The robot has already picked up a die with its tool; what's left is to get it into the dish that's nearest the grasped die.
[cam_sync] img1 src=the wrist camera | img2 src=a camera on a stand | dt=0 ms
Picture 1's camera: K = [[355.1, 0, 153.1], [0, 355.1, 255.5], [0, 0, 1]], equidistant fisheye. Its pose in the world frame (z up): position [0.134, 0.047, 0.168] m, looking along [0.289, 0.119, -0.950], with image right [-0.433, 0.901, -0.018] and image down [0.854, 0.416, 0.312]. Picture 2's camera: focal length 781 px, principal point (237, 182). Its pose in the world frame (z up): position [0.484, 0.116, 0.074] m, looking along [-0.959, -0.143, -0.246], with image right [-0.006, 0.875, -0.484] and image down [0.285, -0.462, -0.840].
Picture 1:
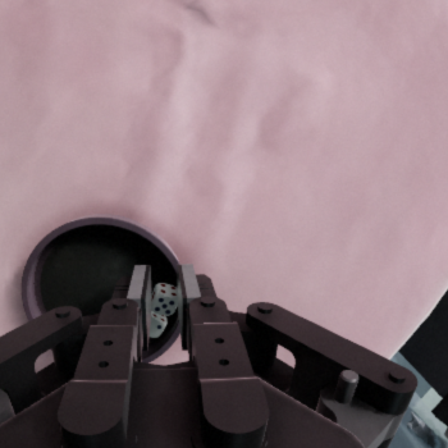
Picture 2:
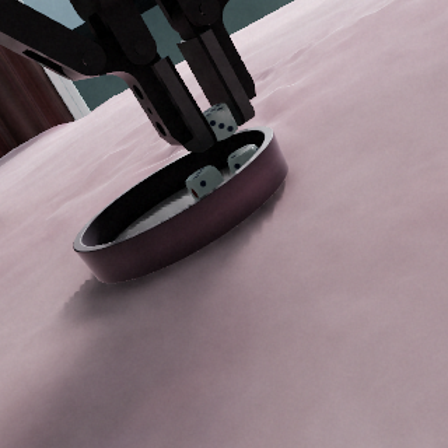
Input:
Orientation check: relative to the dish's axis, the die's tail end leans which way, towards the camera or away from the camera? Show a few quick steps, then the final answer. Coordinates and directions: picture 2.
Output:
If it were straight, the die would be seen about 79° from end-on
It's seen about 71° from end-on
Its tail end leans 79 - 71 = 8° towards the camera, so its leading end points away from the camera
Answer: Towards
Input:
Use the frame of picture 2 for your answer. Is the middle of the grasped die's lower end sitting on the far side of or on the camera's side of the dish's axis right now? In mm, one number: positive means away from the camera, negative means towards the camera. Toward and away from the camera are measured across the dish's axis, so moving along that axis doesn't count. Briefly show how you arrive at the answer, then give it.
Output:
Picture 2: leading end at (225, 134), dish at (172, 185)
Picture 1: leading end at (164, 292), dish at (102, 302)
Let g be the gap along the axis, d the offset away from picture 2's camera, and s the offset to the right in picture 2
s ≈ 26.8 mm
In picture 2 it looks 6.3 mm out along the axis: 0.98 g + 0.21 d - 0.01 s = 6.3
In picture 1 it looks -13.5 mm out along the axis: 0.46 g - 0.89 d - 0.08 s = -13.5
Solving: g = 3.6 mm, d = 14.6 mm
Answer: 14.6
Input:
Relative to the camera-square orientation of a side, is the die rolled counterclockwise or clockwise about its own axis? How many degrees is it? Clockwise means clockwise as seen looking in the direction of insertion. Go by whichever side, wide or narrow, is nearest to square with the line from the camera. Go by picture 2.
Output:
Counterclockwise, 1°
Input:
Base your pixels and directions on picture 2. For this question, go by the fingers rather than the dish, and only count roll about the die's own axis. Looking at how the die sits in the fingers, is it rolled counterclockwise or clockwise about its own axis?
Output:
Clockwise
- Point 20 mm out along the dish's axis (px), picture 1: (95, 322)
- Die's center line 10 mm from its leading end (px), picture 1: (164, 305)
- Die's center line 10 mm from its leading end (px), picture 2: (213, 111)
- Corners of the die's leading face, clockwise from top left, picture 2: (210, 136), (235, 123), (240, 131), (215, 144)
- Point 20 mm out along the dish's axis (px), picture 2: (143, 138)
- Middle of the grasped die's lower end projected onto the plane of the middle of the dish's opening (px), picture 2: (230, 142)
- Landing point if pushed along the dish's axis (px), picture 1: (164, 289)
